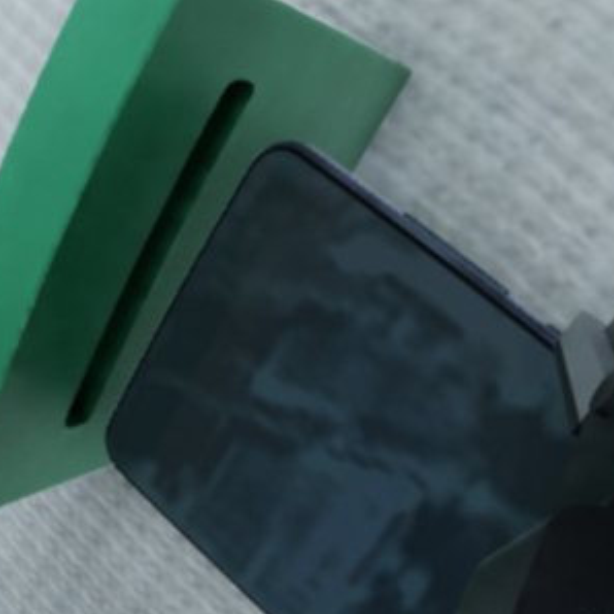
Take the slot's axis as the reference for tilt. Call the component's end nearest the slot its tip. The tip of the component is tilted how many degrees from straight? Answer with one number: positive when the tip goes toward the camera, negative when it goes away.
-1.9°
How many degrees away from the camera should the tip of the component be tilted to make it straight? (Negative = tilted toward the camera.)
-1.9°
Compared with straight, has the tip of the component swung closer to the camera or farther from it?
farther
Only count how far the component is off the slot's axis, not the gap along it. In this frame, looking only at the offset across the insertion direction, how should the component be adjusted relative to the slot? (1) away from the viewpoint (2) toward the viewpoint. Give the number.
2
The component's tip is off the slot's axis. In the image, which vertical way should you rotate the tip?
Down
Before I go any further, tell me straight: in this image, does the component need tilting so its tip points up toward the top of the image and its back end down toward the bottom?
No
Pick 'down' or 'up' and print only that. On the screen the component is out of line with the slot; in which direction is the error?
down
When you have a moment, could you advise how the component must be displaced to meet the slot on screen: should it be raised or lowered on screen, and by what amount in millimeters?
Raised, 1.0 mm
